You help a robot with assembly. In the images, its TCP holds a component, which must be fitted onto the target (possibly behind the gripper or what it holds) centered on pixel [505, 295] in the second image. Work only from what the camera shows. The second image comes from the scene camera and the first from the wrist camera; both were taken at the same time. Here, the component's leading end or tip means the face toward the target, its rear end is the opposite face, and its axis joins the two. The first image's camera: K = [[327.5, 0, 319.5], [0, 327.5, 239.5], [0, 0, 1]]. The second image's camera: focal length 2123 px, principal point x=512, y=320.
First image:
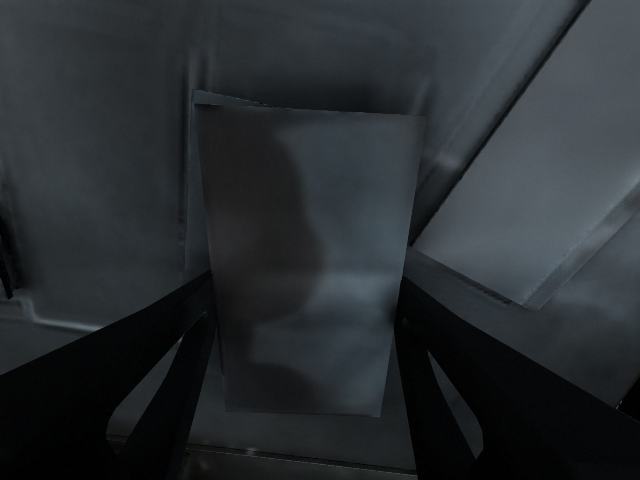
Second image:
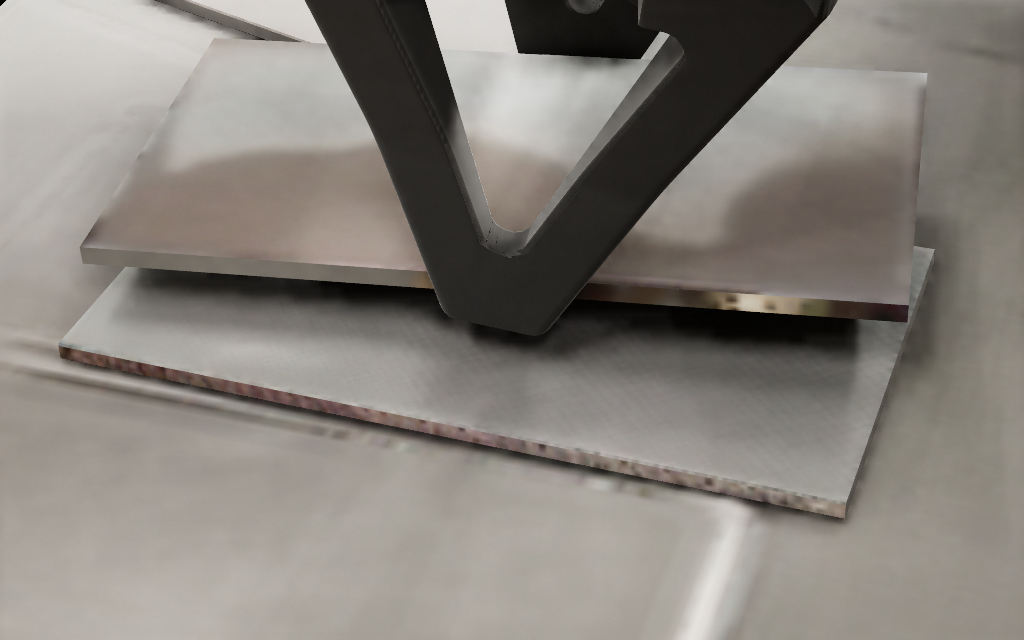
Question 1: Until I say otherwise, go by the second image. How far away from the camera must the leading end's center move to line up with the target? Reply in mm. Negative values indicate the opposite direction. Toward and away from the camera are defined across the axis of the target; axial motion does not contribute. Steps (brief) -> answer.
The second image: leading end at x=524, y=172, target at x=505, y=295
The first image: leading end at x=307, y=289, target at x=266, y=270
Let g be the gap along the axis, d the offset away from the second image's camera, and s the offset to the right in the second image
s ≈ 3.5 mm
In the second image it looks 18.1 mm out along the axis: 0.82 g + 0.58 d = 18.1
In the first image it looks 15.2 mm across the axis (right is positive): 0.88 d + 0.47 s = 15.2
Solving: g = 11.2 mm, d = 15.4 mm
Final answer: -15.4
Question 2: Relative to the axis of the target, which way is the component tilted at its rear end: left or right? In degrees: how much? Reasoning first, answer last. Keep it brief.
Leading end at x=524, y=172
10 mm back along its center line: x=521, y=113
If it were straight, that would be at x=522, y=113
The difference has a component of 0.7 px left
At about 6.87 px/mm, that's 0.7 / 6.87 = 0.1 mm
Its rear end leans asin(0.1 / 10) = 1° that way, so its leading end points right
Final answer: Left, 1°
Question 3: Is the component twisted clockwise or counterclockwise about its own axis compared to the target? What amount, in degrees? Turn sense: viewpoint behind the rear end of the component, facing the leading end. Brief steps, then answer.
Across its leading end, its midline runs from x=153, y=149 to x=919, y=196
Matched to the target, that would run from x=176, y=119 to x=912, y=231
So it's rolled about 9° counterclockwise
Final answer: Counterclockwise, 9°
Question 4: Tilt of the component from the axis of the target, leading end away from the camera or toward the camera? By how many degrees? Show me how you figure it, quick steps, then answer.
If it were straight, the component would be seen about 58° from end-on
It's seen about 58° from end-on
Its rear end leans 58 - 58 = 0°
Final answer: 0°
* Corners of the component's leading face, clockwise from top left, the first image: x=197, y=103, x=425, y=114, x=378, y=411, x=227, y=406
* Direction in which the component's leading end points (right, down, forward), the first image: [0.00, -0.40, 0.92]
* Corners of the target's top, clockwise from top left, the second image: x=241, y=132, x=938, y=247, x=848, y=506, x=54, y=345
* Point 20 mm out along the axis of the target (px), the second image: x=500, y=178
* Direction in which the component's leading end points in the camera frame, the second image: [0.04, 0.81, 0.58]
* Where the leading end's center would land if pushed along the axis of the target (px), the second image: x=526, y=235
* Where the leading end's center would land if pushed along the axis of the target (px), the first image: x=308, y=272
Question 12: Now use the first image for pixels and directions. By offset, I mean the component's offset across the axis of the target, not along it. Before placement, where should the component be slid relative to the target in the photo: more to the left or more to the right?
It should be slid more to the left.
